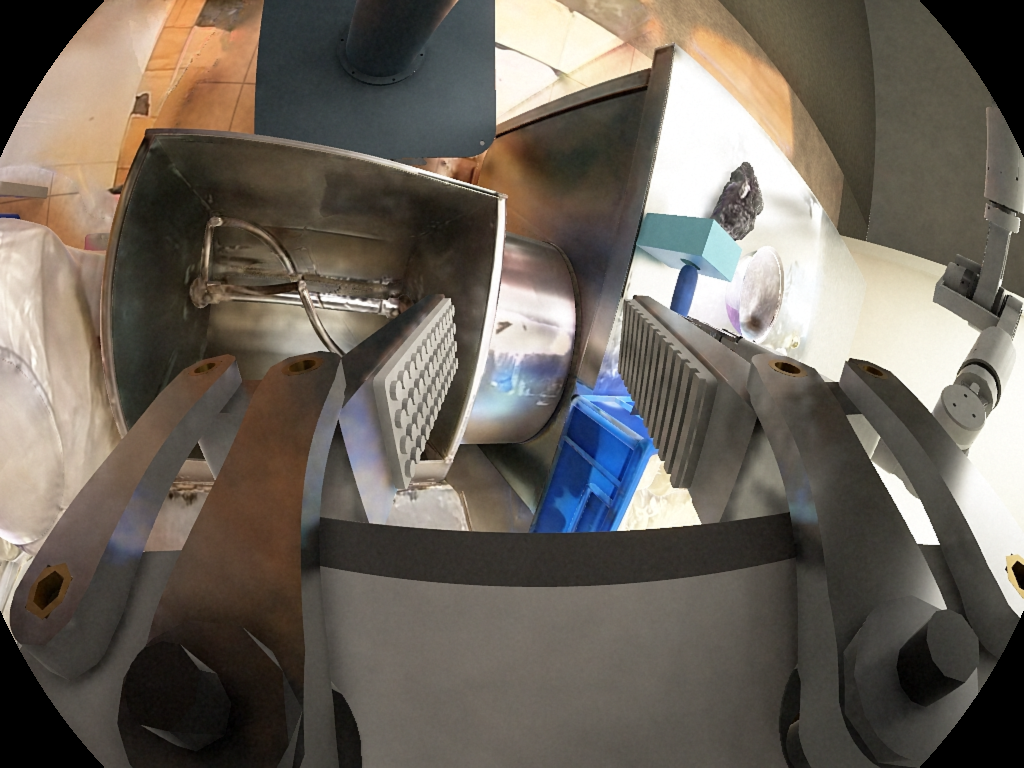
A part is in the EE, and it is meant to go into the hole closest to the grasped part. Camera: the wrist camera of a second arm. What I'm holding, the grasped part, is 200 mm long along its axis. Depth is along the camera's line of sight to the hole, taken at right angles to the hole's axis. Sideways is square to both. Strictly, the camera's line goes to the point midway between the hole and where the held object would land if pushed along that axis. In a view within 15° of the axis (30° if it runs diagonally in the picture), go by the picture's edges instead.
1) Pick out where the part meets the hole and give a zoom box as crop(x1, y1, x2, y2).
crop(640, 230, 740, 330)
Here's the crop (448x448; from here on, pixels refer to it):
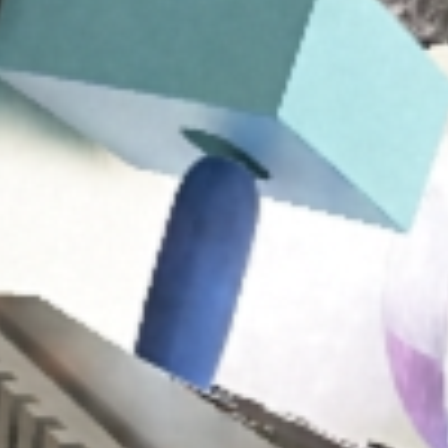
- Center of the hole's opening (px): [226, 154]
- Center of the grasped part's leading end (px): [229, 160]
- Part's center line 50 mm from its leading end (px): [184, 331]
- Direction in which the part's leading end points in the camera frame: [0.23, -0.93, -0.29]
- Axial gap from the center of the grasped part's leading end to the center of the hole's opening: 1.6 mm
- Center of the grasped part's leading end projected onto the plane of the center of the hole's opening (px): [231, 155]

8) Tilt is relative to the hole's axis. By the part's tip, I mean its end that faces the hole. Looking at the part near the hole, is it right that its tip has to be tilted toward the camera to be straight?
No

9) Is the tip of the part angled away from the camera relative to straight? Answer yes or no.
no

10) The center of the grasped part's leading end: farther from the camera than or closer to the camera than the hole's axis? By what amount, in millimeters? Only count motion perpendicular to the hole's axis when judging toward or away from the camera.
Hard to tell from this view: probably between 13.0 mm closer and 11.0 mm farther. A closer look or another angle would help.

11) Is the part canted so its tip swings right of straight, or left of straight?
Left
